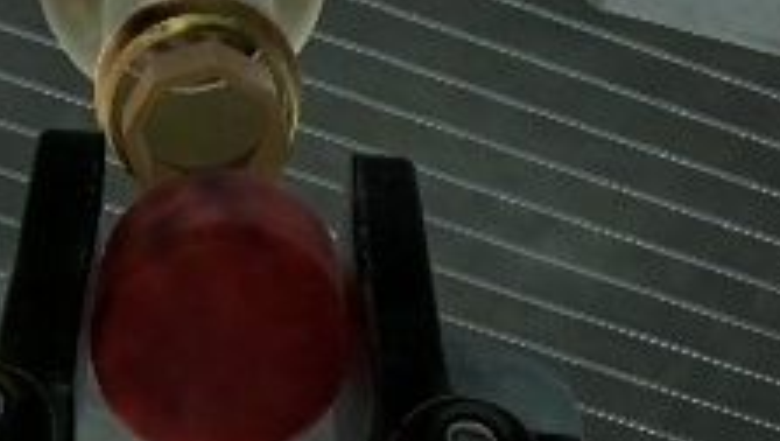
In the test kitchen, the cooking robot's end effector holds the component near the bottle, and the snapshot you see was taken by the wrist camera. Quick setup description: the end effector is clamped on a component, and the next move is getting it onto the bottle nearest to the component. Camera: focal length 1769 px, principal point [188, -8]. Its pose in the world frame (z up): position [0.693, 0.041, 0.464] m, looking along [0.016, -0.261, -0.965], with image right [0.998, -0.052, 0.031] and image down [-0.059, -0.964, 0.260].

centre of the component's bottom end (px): [219, 285]
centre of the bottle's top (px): [206, 145]
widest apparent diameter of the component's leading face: 243 px
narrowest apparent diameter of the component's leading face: 226 px
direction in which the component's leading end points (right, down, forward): [-0.01, -0.27, 0.96]
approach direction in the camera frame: [-0.03, -0.26, 0.97]
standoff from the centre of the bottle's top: 31.0 mm
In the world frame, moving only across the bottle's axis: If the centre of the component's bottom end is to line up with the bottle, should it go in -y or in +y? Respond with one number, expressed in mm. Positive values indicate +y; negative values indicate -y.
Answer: 3.4
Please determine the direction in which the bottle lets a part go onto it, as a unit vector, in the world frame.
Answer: [0.00, 0.00, -1.00]
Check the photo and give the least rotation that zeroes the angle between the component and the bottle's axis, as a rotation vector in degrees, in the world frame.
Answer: [-1, 1, 0]
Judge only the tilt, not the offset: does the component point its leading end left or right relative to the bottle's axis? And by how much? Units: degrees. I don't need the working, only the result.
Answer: 1° right
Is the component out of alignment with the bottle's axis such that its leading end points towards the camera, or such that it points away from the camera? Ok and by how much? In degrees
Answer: 1° towards
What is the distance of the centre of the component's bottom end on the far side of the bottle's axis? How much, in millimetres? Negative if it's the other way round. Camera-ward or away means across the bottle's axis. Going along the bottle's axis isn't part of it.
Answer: 3.4
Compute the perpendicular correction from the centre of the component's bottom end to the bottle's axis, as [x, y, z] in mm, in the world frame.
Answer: [0.2, 3.4, 0.0]
